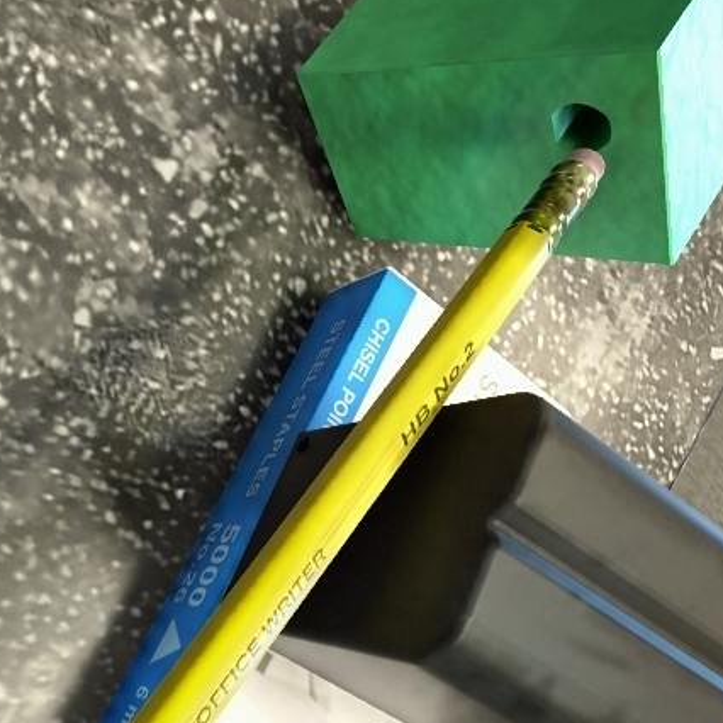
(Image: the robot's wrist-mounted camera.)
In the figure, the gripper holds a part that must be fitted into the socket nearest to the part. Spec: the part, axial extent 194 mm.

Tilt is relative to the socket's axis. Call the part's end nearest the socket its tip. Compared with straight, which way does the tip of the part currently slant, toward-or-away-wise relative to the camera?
Away from the camera

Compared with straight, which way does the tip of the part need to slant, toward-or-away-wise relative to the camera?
Toward the camera

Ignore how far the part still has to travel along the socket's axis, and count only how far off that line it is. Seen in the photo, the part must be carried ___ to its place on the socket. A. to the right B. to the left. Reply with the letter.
B

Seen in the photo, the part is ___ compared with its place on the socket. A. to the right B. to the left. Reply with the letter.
A
